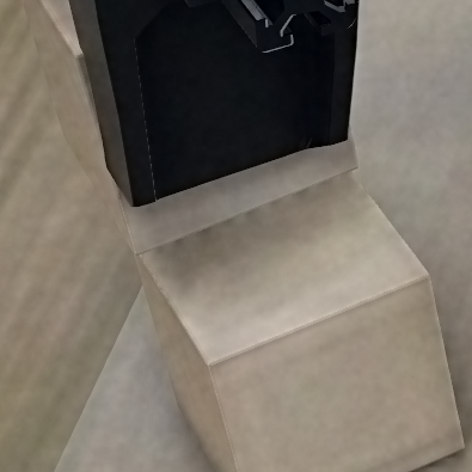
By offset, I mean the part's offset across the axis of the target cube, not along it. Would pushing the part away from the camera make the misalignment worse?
Yes
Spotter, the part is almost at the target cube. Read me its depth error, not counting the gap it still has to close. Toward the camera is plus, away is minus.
-8.1 mm
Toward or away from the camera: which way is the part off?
Away from the camera
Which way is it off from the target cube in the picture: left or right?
Left
